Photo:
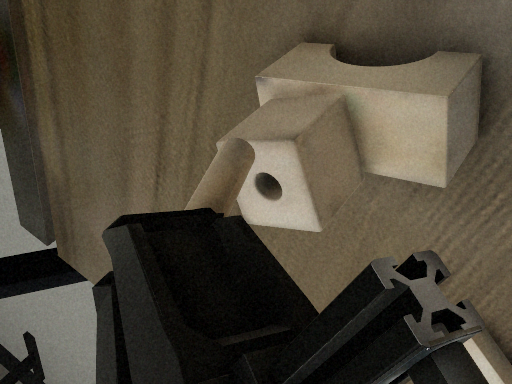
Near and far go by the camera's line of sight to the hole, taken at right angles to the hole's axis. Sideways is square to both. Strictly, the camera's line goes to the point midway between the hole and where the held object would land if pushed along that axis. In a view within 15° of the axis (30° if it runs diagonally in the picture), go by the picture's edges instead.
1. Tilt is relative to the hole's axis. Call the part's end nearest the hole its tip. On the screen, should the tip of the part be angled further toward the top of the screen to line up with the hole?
No
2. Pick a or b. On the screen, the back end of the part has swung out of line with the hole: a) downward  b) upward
a
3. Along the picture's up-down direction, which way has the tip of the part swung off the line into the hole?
Upward
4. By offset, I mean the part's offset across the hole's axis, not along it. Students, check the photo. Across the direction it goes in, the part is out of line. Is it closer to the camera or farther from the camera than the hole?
Closer
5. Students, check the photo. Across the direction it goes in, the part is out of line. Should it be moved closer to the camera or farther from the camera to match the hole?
Farther
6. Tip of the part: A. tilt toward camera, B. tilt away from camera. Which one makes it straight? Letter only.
A
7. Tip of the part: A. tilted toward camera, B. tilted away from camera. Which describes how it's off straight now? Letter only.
B
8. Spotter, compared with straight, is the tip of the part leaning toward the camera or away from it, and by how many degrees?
Away from the camera, 15°
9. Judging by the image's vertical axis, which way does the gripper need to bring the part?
Down
